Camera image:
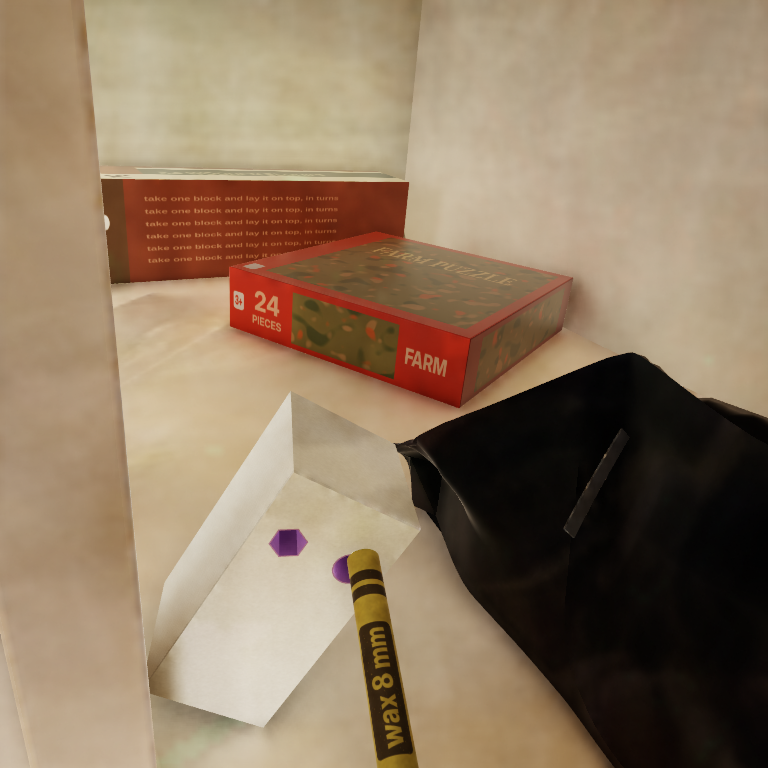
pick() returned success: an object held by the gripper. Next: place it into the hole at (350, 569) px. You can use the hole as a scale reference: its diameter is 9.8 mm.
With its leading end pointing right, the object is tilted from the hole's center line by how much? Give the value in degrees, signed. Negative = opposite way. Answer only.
0
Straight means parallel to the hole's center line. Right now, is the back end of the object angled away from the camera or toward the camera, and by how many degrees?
Away from the camera, 15 degrees
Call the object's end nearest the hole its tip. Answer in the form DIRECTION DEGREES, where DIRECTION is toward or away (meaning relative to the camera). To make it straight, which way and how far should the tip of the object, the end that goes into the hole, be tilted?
away 15
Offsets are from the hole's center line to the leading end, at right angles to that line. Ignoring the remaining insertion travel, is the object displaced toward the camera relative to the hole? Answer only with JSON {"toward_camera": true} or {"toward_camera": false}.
{"toward_camera": true}
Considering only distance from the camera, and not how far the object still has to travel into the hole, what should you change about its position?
Move it farther from the camera
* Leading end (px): (362, 557)
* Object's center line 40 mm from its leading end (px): (390, 721)
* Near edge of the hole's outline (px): (348, 555)
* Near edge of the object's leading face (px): (361, 548)
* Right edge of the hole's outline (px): (368, 566)
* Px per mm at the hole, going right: 3.6
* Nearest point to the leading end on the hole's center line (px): (355, 601)
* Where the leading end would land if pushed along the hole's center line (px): (357, 526)
